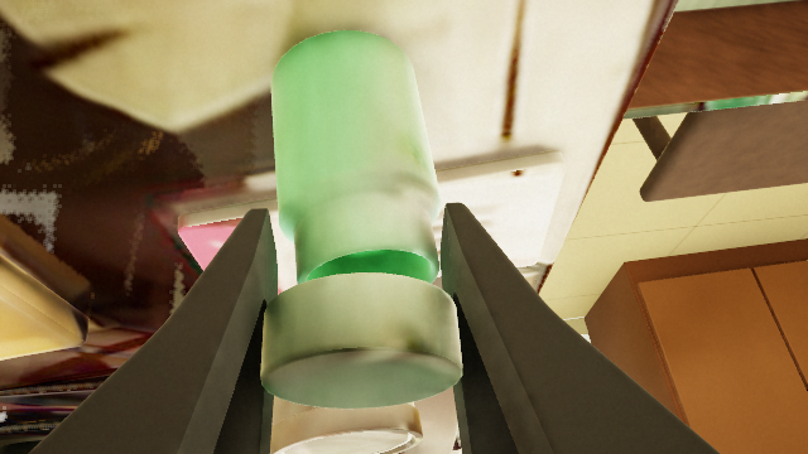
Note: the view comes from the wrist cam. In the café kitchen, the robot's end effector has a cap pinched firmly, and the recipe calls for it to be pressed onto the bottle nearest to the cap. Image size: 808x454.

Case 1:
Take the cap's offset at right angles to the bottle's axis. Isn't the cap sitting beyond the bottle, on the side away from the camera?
No
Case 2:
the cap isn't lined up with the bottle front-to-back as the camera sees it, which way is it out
forward, toward the camera
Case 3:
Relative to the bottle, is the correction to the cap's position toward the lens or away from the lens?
Away from the lens
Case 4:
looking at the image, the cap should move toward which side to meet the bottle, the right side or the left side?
the right side
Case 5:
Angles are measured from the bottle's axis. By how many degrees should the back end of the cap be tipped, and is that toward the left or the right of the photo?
4.9°, toward the right.
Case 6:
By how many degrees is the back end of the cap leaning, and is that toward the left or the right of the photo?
4.9°, toward the left.
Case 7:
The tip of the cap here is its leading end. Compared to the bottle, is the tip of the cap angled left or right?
Right.
